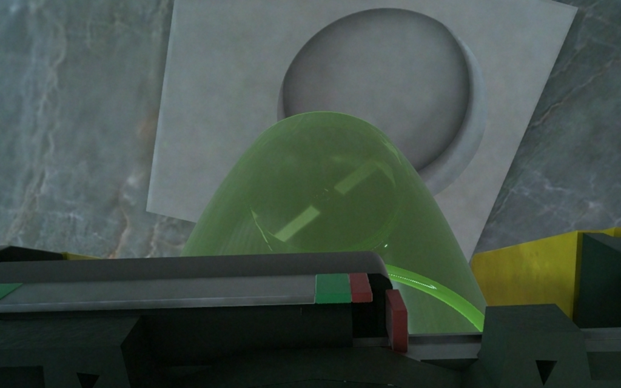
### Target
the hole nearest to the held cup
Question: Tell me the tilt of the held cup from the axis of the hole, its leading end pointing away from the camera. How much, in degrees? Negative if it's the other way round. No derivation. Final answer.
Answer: -8
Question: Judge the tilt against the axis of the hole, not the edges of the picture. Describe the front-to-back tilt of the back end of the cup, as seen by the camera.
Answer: Leaning away from the camera
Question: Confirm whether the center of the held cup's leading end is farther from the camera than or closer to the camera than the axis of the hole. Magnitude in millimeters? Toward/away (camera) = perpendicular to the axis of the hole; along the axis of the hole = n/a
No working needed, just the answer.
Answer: farther, 21.1 mm
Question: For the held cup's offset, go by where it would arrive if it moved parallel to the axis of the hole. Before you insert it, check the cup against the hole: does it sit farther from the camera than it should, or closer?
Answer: Farther
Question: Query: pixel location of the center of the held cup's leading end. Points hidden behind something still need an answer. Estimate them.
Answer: (322, 188)
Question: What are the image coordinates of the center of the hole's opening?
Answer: (381, 117)
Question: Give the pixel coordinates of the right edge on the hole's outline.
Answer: (488, 105)
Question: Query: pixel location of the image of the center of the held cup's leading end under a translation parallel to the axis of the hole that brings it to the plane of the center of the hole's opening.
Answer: (323, 179)
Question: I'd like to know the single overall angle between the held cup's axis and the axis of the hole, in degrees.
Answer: 8 deg
